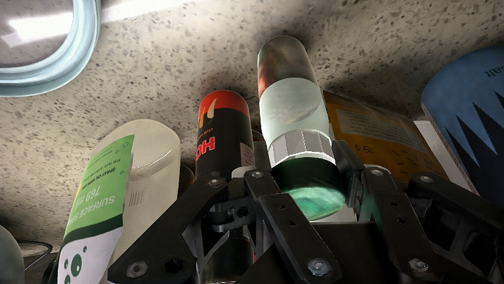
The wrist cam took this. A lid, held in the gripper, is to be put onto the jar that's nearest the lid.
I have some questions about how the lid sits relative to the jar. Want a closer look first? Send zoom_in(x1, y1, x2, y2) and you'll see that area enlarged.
zoom_in(210, 100, 360, 250)
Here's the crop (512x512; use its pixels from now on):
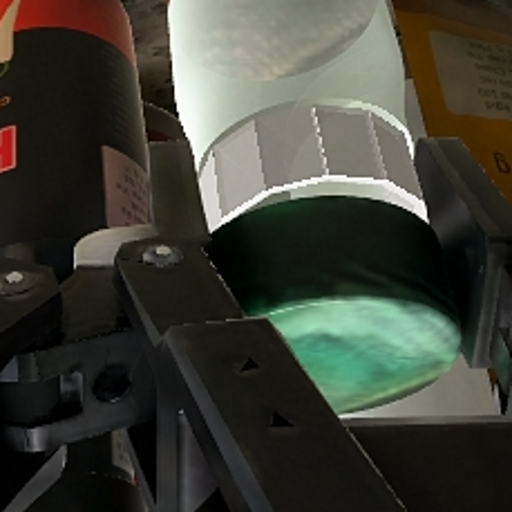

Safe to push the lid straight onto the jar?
Not yet. Move the lid 1.8 mm right and 2.6 mm towards the camera. Then push it straight on.

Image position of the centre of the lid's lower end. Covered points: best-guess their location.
(311, 267)

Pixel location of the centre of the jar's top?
(318, 242)

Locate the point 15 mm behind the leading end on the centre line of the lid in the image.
(325, 351)

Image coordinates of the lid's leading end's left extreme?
(185, 286)

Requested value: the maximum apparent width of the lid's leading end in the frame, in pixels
256 px

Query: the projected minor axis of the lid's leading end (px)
134 px

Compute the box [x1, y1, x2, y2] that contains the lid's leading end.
[185, 192, 440, 329]

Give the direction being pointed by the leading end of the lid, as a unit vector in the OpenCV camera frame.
[-0.03, -0.78, 0.62]

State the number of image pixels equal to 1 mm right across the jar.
6.2

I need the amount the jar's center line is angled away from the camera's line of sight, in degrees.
57.8 degrees

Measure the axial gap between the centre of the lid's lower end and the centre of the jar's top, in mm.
2.8 mm

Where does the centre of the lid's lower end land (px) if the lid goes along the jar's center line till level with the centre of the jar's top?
(309, 252)

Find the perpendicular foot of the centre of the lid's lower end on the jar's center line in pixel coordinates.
(321, 257)
